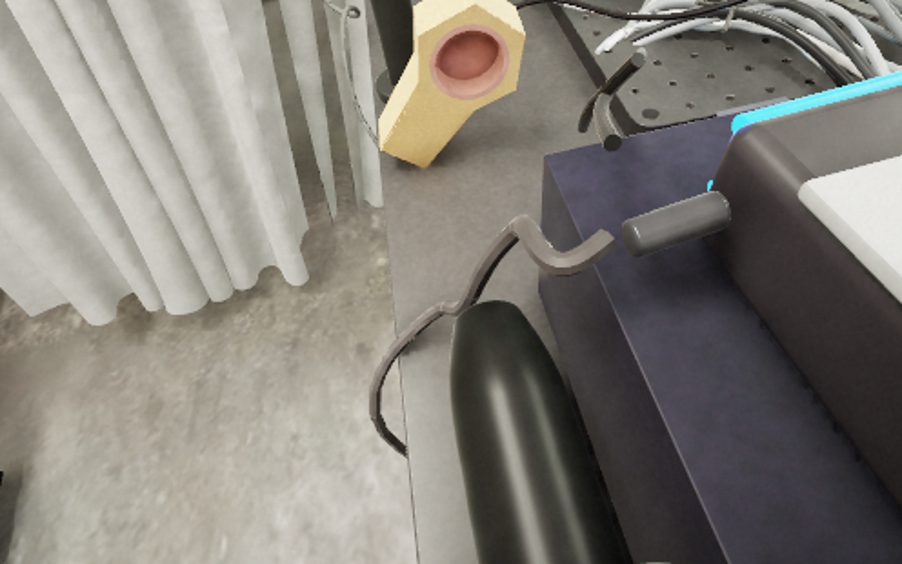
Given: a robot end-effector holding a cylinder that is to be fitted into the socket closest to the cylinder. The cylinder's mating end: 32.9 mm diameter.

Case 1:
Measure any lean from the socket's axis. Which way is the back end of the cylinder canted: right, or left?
It's canted right.
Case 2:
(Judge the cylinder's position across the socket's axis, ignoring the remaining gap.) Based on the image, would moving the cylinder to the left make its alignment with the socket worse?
Yes
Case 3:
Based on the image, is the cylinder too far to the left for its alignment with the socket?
Yes
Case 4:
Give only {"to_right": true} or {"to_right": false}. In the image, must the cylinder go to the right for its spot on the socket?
{"to_right": true}
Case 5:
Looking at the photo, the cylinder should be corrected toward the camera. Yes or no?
Yes
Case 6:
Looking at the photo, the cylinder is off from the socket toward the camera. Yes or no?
No
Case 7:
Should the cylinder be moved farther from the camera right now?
No
